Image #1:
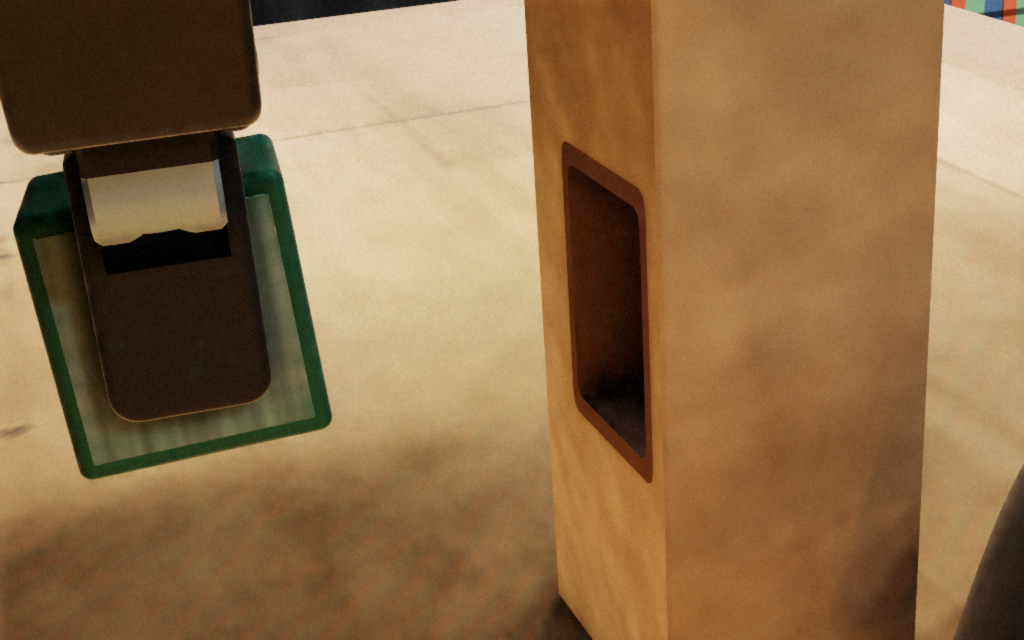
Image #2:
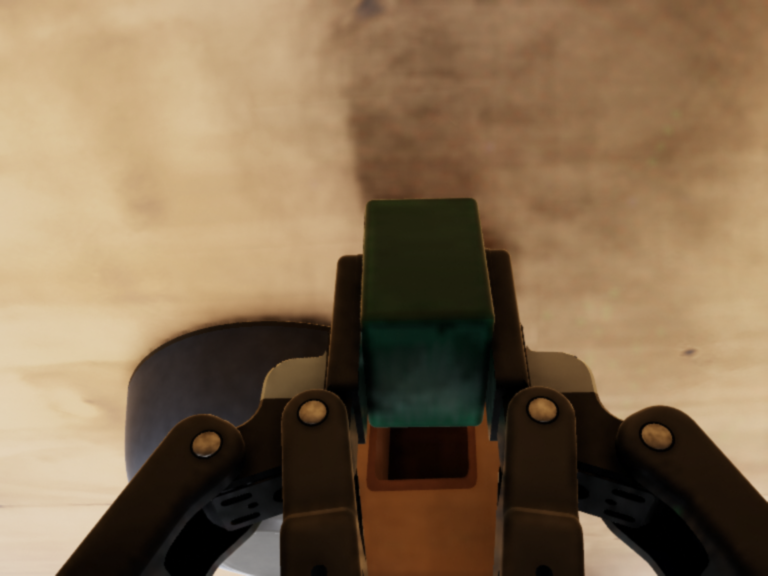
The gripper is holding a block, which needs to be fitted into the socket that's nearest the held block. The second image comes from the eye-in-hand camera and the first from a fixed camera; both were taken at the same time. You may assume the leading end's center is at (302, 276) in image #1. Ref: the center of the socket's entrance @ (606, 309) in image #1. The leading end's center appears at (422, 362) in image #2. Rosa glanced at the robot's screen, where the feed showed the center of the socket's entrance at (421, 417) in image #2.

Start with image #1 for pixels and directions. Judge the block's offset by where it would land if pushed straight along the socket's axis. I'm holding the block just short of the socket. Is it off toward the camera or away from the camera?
It's off away from the camera.

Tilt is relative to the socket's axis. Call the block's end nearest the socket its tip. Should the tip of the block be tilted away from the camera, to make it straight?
Yes

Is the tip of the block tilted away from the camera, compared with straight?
No

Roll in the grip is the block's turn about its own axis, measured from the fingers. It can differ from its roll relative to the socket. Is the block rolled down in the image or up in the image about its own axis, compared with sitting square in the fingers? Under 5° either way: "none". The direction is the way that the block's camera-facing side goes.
none

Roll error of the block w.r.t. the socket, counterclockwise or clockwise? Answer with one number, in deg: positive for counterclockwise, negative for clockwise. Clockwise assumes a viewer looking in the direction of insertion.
3

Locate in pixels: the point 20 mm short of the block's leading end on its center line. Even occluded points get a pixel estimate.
(165, 304)

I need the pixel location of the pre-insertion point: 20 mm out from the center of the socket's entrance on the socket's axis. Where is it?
(483, 334)

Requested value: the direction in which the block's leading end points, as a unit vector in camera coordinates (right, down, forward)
[0.97, -0.21, 0.14]

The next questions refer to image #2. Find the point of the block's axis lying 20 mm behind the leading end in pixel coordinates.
(423, 305)

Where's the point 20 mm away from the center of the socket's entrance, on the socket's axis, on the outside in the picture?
(412, 380)

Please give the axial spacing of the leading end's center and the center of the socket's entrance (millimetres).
45 mm

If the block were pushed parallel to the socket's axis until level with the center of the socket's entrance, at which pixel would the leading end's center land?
(442, 452)

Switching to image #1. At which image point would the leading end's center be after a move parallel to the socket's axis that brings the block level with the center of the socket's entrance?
(587, 225)
